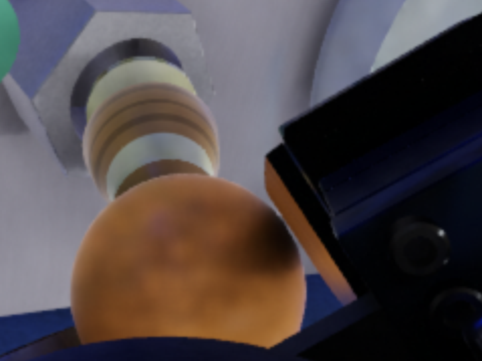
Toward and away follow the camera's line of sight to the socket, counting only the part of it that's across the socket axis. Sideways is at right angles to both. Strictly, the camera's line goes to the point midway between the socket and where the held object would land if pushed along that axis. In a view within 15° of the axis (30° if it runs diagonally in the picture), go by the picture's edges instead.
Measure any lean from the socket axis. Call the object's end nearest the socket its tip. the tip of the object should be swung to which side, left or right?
left
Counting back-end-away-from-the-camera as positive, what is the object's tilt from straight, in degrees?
-16 degrees
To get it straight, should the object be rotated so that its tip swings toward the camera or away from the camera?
Toward the camera
